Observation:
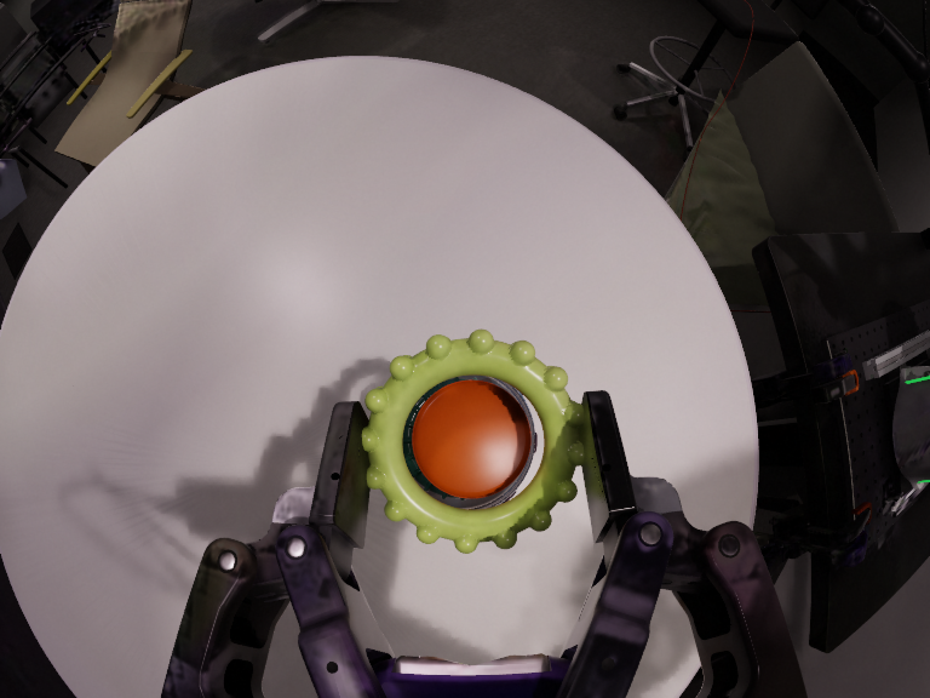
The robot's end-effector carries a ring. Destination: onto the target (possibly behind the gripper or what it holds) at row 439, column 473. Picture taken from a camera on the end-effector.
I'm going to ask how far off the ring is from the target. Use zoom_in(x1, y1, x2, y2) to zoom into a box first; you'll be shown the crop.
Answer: zoom_in(320, 310, 650, 640)
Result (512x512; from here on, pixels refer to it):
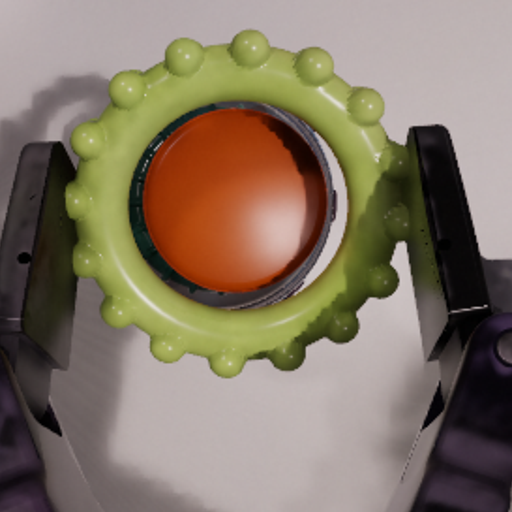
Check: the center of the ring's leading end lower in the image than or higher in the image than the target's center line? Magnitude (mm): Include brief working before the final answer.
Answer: Leading end at (238, 201), target at (237, 200)
Gap along the axis ≈ 8.0 mm
Pushed straight on, it lands at (235, 201)
Its miss has a component of 0.3 px toward the bottom of the picture
Scale that way ≈ 4.71 px/mm
Offset = 0.3 / 4.71 = 0.1 mm
Answer: 0.1 mm lower
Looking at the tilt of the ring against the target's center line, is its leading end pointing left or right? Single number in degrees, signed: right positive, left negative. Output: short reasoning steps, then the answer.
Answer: Leading end at (238, 201)
10 mm back along its center line: (238, 214)
If it were straight, that would be at (243, 201)
The difference has a component of 4.9 px left
At about 5.4 px/mm, that's 4.9 / 5.4 = 0.9 mm
Its back end leans asin(0.9 / 10) = 5° that way, so its leading end points right
Answer: 5
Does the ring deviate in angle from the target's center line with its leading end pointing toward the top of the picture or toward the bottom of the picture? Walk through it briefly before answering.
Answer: Leading end at (238, 201)
10 mm back along its center line: (238, 214)
If it were straight, that would be at (243, 201)
The difference has a component of 13.6 px toward the bottom of the picture
At about 5.4 px/mm, that's 13.6 / 5.4 = 2.5 mm
Its back end leans asin(2.5 / 10) = 14° that way, so its leading end points toward the top of the picture
Answer: Up
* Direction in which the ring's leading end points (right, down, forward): [0.03, -0.04, 1.00]
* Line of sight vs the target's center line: 5°
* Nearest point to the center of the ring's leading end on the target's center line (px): (240, 200)
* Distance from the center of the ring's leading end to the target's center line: 0.4 mm
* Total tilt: 16°
